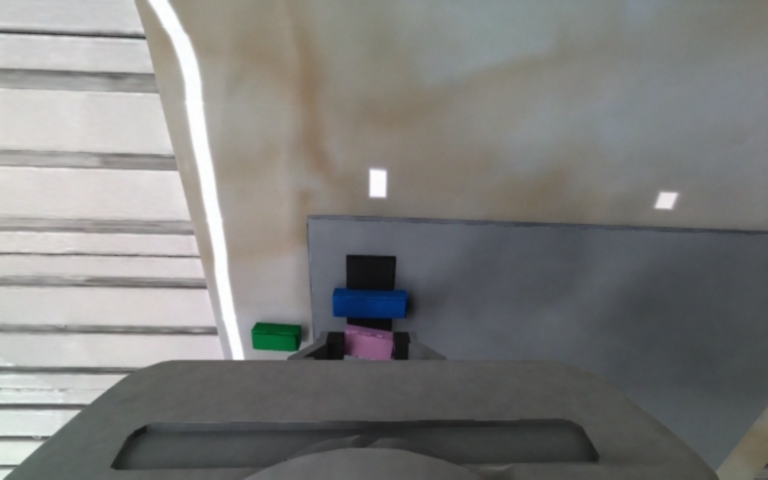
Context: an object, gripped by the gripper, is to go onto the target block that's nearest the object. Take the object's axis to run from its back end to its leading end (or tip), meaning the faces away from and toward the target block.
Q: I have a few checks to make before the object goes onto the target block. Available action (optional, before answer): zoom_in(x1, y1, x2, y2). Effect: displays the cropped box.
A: zoom_in(280, 260, 410, 390)
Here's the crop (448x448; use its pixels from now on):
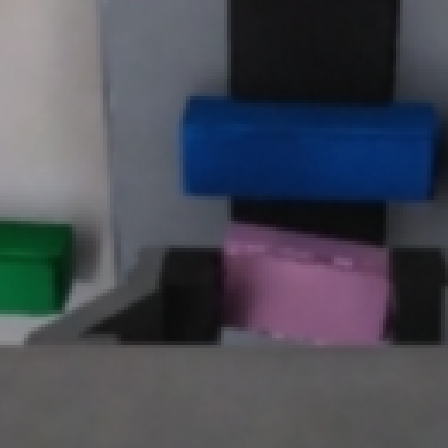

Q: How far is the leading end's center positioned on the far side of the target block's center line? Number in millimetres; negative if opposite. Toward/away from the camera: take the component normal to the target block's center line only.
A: 21.4

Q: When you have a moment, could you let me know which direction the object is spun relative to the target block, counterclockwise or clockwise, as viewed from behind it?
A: Clockwise

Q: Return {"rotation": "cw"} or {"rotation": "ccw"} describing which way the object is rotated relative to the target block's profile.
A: {"rotation": "cw"}

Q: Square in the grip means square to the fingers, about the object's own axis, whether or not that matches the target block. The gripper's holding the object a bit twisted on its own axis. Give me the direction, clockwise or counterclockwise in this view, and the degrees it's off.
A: Clockwise, 10°

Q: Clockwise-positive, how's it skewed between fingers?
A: +10°

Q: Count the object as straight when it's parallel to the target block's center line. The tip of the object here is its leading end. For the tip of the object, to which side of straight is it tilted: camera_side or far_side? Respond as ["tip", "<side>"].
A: ["tip", "far_side"]

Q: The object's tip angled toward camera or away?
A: away

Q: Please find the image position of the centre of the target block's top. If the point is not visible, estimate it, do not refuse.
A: (309, 169)

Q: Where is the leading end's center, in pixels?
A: (305, 276)

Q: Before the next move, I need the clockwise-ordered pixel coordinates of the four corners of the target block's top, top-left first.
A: (184, 134), (435, 141), (429, 204), (185, 197)

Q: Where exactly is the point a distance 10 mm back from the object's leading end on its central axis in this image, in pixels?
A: (304, 297)

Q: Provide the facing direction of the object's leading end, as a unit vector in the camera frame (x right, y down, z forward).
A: [-0.04, -0.03, 1.00]

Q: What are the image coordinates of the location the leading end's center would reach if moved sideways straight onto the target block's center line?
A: (308, 183)
